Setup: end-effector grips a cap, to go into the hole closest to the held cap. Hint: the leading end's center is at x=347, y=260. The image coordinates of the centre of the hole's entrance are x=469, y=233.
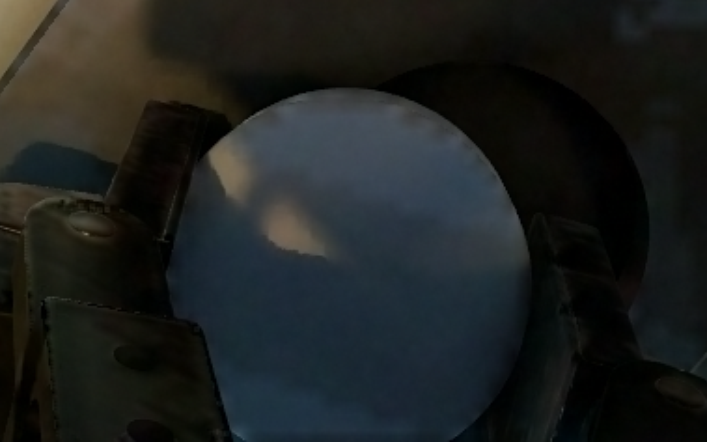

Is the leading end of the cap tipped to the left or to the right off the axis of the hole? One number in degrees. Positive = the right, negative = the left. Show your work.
Leading end at x=347, y=260
10 mm back along its center line: x=343, y=275
If it were straight, that would be at x=346, y=290
The difference has a component of 1.4 px to the left
At about 9.28 px/mm, that's 1.4 / 9.28 = 0.2 mm
Its back end leans asin(0.2 / 10) = 1° that way, so its leading end points to the right
Answer: 1
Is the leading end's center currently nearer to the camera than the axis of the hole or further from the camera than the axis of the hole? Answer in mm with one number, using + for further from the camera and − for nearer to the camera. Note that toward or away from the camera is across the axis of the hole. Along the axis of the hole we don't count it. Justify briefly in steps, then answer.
Leading end at x=347, y=260, hole at x=469, y=233
Gap along the axis ≈ 4.0 mm
Pushed straight in, it lands at x=347, y=249
Its miss has a component of 8.0 px further from the camera
Scale that way ≈ 8.32 px/mm
Offset = 8.0 / 8.32 = 1.0 mm
Answer: 1.0
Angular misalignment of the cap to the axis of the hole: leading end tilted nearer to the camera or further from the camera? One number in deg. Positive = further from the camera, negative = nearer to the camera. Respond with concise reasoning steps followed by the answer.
If it were straight, the cap would be seen about 18° from end-on
It's seen about 9° from end-on
Its back end leans 18 - 9 = 9° nearer to the camera, so its leading end points further from the camera
Answer: 9
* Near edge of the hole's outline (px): x=456, y=61
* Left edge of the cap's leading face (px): x=176, y=271
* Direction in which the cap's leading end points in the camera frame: [0.12, 0.00, 0.99]
